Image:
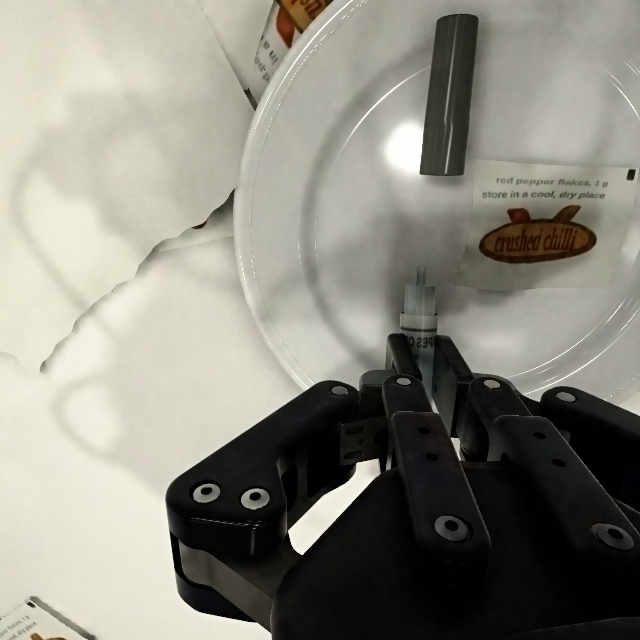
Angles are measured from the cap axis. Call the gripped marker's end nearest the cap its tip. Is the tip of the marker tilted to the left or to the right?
The tip is tilted to the left.

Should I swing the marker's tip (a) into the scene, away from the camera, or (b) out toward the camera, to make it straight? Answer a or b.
b

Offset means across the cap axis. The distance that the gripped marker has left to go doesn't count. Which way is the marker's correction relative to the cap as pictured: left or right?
Right

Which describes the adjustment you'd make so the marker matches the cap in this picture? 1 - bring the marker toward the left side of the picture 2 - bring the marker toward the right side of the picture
2

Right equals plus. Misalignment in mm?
-3.7 mm
